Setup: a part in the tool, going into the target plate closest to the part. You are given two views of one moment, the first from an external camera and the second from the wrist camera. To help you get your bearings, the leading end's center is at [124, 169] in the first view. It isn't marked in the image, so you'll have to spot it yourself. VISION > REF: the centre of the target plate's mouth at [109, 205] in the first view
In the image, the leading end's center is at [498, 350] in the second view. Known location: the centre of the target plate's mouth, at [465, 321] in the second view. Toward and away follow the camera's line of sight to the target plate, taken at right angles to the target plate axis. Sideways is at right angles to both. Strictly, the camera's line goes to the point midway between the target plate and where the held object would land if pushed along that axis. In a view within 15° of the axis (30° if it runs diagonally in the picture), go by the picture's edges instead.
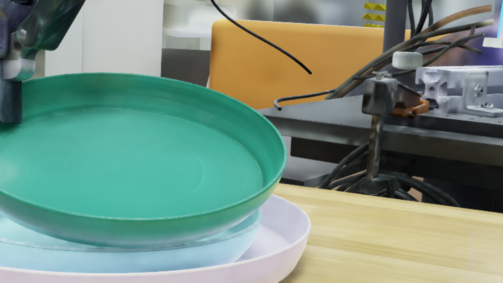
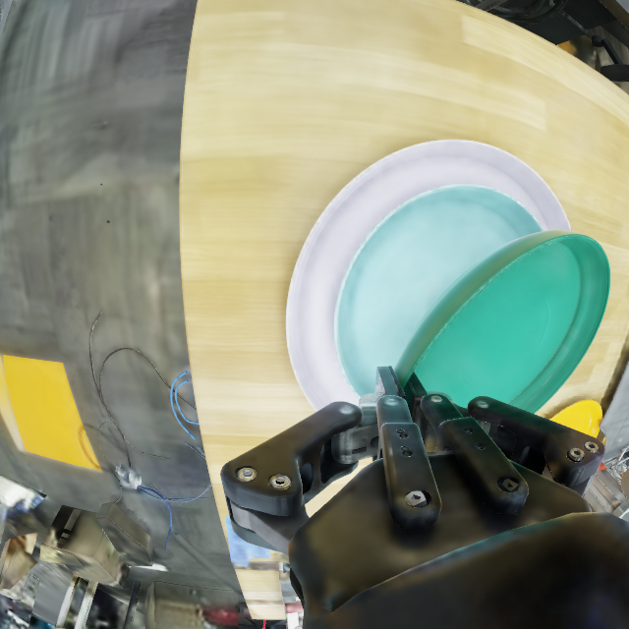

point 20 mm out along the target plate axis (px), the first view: [109, 172]
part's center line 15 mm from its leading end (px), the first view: [125, 146]
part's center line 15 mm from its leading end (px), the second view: [512, 365]
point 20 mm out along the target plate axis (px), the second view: [479, 332]
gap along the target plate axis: 25.3 mm
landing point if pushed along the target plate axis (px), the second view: [480, 334]
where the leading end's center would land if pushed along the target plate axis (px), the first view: [122, 212]
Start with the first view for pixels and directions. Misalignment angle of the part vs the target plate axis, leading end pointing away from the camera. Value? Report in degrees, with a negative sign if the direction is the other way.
17
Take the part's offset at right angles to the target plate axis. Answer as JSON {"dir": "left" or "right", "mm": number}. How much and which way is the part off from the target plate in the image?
{"dir": "right", "mm": 8.1}
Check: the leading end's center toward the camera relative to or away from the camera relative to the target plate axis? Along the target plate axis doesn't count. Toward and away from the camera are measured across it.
toward
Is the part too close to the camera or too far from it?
Too close
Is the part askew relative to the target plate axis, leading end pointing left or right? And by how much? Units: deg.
1° left
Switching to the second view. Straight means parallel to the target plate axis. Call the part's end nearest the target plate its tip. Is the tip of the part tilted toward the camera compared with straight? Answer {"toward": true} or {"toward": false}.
{"toward": true}
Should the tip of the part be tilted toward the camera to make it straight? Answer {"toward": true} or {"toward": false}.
{"toward": false}
